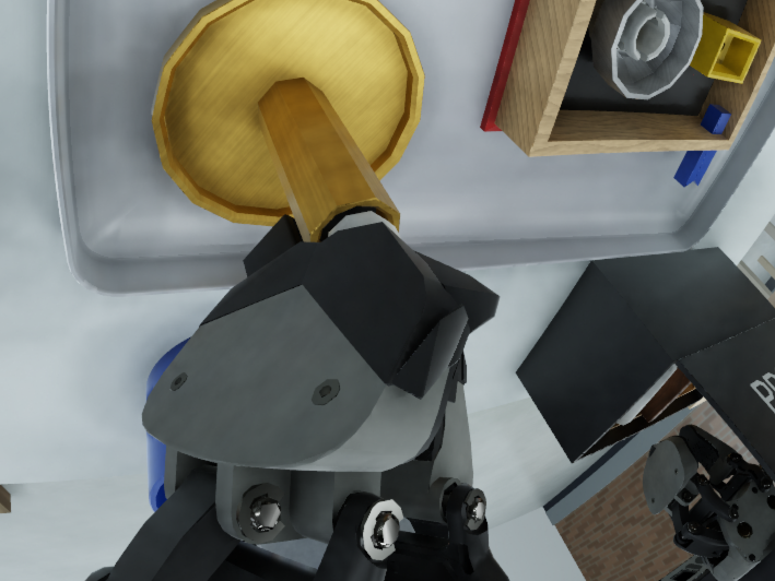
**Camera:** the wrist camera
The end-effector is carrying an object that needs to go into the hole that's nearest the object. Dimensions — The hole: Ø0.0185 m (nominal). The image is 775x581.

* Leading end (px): (357, 234)
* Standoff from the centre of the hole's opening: 3.2 mm
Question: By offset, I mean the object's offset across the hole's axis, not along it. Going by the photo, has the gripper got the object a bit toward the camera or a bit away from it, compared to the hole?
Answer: A bit toward the camera, 4.4 mm.
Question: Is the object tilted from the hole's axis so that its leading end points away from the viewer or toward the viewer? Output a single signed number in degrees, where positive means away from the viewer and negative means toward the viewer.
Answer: -2
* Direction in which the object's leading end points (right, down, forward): [-0.33, -0.71, 0.62]
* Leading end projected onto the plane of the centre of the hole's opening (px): (353, 226)
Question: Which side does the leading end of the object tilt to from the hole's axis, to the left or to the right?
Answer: Right
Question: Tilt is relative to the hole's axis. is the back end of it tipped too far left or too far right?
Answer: left
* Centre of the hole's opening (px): (356, 238)
